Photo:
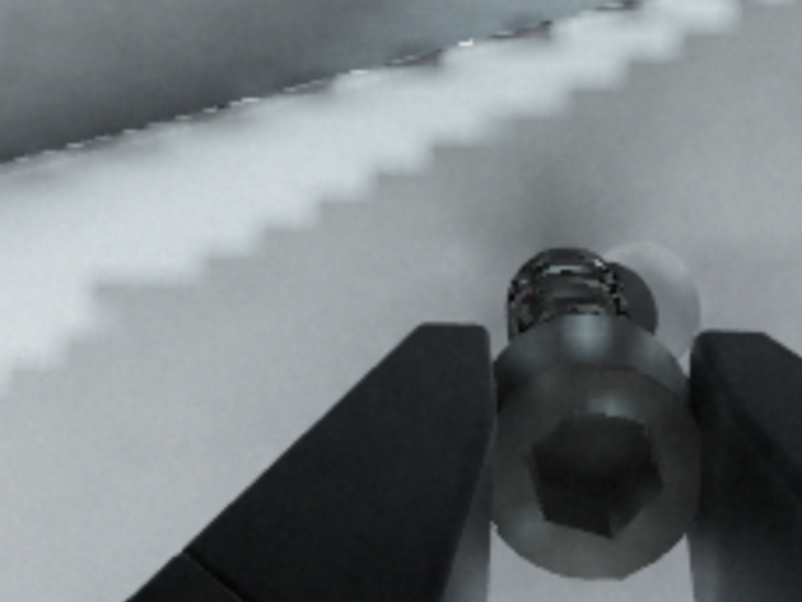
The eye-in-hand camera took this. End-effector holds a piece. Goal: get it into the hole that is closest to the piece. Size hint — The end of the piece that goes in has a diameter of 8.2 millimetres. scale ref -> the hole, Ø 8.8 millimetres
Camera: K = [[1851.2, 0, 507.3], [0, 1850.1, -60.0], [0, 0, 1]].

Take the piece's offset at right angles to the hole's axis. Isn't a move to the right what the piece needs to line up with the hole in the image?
Yes

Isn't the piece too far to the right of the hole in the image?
No

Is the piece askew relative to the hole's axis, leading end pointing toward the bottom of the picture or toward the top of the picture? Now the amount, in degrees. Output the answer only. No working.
22° up

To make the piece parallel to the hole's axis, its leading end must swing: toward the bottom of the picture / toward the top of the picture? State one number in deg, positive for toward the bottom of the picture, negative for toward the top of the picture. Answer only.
+22

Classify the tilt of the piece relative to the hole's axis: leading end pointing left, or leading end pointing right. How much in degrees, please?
6° right

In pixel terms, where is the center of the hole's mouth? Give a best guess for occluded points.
(639, 306)

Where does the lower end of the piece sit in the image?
(564, 301)

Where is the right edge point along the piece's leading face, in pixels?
(624, 304)

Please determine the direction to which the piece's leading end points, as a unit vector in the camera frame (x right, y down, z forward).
[-0.03, -0.14, 0.99]

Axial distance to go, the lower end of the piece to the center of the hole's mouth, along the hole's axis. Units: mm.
Unclear when looking along the axis: about 2 to 17 mm. A side view would help.

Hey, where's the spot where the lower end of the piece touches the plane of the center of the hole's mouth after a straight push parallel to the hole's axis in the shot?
(549, 306)

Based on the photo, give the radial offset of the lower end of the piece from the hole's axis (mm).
6.7
